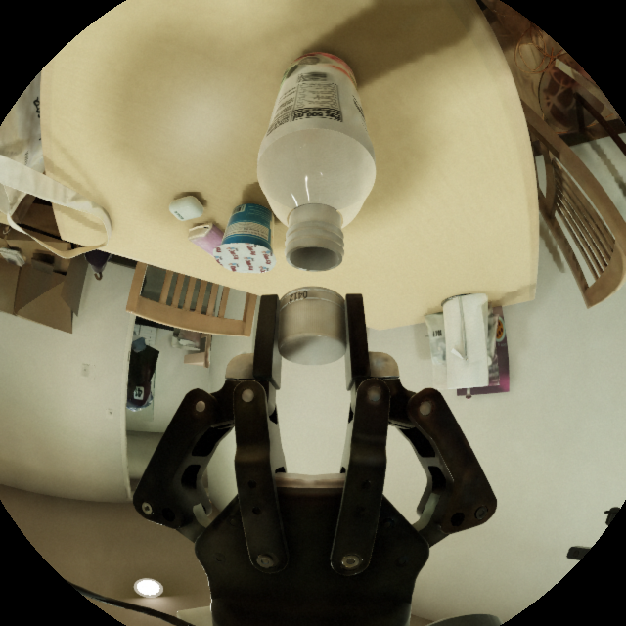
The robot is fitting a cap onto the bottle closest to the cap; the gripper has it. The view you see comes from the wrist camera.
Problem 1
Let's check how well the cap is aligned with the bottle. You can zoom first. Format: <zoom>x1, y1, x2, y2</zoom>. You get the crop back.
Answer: <zoom>220, 240, 400, 420</zoom>
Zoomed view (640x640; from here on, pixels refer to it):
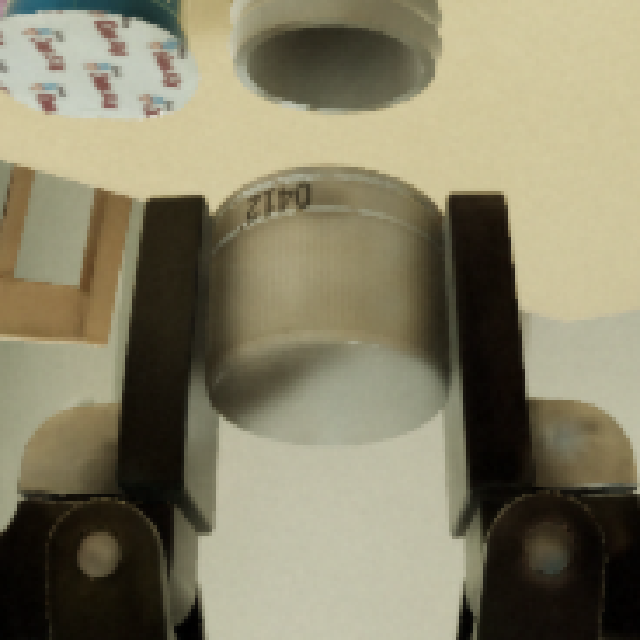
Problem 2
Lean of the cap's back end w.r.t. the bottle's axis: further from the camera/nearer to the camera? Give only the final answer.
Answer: nearer
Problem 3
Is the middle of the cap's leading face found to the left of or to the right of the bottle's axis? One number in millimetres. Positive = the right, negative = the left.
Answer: -0.2
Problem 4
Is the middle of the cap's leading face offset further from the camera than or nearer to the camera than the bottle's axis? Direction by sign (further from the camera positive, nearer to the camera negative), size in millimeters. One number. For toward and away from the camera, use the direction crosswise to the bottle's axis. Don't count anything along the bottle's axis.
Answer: 15.6
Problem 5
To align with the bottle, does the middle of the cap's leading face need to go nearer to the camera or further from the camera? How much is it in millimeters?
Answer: nearer, 15.6 mm
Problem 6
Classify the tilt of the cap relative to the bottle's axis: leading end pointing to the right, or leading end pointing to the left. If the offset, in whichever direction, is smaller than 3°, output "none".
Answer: none
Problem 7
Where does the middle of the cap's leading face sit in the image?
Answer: (328, 243)
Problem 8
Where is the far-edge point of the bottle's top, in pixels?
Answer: (333, 114)
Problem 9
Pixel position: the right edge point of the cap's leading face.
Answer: (449, 245)
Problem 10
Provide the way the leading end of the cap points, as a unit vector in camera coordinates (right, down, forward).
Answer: [0.00, -0.82, 0.57]
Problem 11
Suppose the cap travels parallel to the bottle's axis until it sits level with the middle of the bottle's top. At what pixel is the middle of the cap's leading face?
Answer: (331, 123)
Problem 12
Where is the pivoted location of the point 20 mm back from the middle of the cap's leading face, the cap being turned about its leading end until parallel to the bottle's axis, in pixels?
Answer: (324, 393)
